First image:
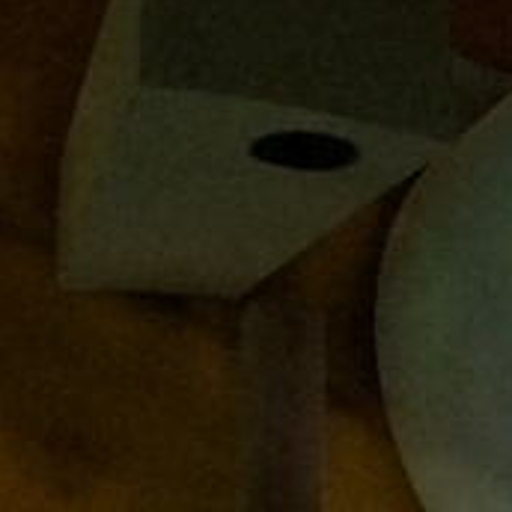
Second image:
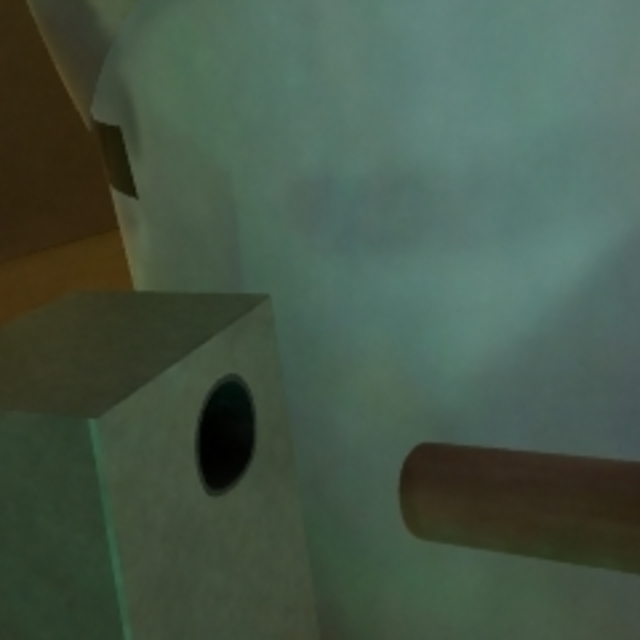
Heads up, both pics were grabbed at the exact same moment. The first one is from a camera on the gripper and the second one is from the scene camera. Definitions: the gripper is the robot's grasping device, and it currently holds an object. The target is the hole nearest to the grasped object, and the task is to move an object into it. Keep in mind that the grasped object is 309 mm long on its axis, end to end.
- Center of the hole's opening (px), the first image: (303, 152)
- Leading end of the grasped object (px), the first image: (283, 300)
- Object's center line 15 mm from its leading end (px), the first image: (284, 397)
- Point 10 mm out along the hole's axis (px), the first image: (304, 210)
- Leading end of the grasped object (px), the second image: (406, 490)
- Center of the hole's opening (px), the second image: (227, 436)
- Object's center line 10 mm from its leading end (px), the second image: (495, 499)
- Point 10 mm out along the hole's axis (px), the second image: (298, 444)
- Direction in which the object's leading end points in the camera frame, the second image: [-0.83, 0.08, 0.55]
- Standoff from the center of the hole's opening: 24 mm
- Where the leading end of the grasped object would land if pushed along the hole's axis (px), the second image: (224, 467)
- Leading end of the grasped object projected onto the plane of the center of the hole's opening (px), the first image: (283, 158)
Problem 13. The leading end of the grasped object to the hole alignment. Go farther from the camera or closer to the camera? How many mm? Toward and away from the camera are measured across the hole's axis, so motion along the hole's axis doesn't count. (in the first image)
2 mm closer
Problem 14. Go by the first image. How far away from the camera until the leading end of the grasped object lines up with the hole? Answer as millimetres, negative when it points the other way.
-2
